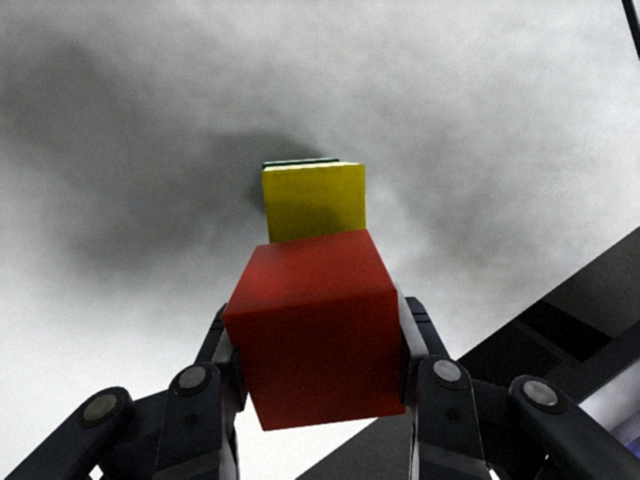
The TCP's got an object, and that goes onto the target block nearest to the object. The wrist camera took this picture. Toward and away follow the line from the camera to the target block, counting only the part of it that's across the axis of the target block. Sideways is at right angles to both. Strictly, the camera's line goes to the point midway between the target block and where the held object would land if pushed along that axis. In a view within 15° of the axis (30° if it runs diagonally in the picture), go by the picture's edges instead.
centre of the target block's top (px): [317, 219]
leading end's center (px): [319, 285]
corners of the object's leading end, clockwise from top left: [254, 245], [367, 227], [377, 320], [279, 334]
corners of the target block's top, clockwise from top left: [260, 170], [365, 163], [367, 260], [272, 271]
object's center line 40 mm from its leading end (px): [321, 348]
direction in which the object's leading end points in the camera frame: [-0.01, -0.38, 0.92]

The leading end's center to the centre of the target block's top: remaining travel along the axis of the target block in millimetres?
Hard to tell from nearly end-on: roughly 12 to 27 mm. A look from the side would settle it.
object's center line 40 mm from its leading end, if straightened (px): [336, 337]
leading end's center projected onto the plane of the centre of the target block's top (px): [315, 271]
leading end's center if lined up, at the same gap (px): [322, 227]

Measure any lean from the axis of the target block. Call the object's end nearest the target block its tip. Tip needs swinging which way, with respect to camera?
Away from the camera.

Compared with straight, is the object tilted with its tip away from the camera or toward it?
It's tilted with its tip toward the camera.

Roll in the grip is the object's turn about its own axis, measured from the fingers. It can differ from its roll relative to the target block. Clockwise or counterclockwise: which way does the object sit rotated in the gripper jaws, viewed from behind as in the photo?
Counterclockwise

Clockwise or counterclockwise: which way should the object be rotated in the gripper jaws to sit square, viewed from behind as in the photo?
Clockwise

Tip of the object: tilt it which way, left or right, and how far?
9° to the left

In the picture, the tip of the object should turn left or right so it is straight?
left

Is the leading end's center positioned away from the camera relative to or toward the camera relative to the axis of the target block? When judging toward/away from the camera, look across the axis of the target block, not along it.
away

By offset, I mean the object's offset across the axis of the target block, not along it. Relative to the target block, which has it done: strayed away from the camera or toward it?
away

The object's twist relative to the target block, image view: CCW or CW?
CCW

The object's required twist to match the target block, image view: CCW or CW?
CW
